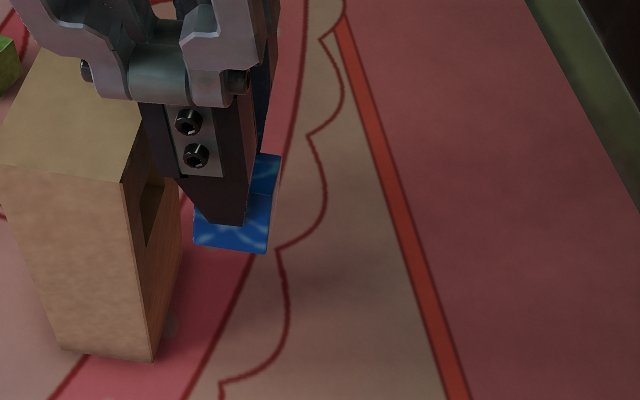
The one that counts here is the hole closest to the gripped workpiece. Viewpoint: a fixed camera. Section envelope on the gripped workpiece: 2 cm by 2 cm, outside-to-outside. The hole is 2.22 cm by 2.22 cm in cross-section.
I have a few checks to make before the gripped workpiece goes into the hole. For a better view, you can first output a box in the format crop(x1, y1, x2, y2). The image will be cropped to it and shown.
crop(90, 20, 360, 290)
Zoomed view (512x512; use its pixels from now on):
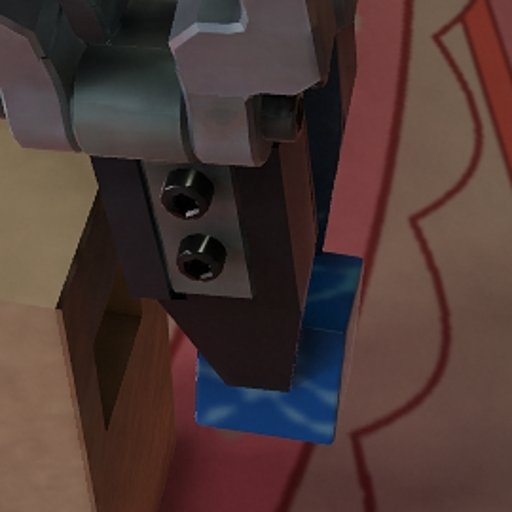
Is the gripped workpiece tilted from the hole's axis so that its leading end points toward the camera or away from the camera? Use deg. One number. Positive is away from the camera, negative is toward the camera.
1
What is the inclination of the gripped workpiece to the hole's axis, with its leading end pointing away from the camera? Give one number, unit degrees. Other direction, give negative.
1
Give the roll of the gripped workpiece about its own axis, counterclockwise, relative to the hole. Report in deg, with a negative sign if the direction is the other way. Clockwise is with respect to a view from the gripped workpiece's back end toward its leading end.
-18
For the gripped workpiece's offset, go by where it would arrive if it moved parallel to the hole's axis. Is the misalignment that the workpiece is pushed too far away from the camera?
No
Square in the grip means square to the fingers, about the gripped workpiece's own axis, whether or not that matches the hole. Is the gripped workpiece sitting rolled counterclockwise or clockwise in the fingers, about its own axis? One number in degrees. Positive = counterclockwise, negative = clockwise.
-17
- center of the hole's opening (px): (119, 329)
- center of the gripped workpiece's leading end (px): (211, 329)
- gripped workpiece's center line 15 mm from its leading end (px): (315, 345)
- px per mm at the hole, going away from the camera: 1.4
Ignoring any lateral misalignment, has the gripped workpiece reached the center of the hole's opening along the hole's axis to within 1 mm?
no
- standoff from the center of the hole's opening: 13.6 mm
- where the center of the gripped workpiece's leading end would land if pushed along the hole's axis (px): (116, 313)
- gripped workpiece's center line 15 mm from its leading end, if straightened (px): (315, 345)
